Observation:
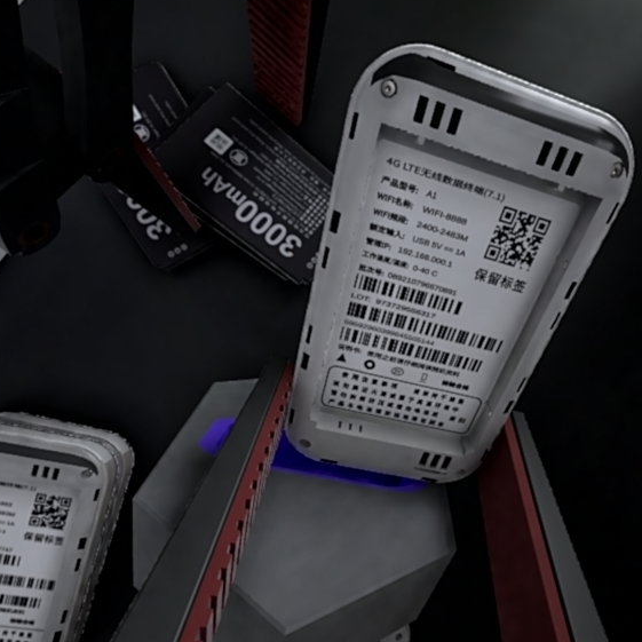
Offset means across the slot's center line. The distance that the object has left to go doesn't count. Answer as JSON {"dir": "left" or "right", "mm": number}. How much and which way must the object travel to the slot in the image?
{"dir": "left", "mm": 18.6}

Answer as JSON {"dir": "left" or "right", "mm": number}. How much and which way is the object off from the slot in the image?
{"dir": "right", "mm": 18.6}
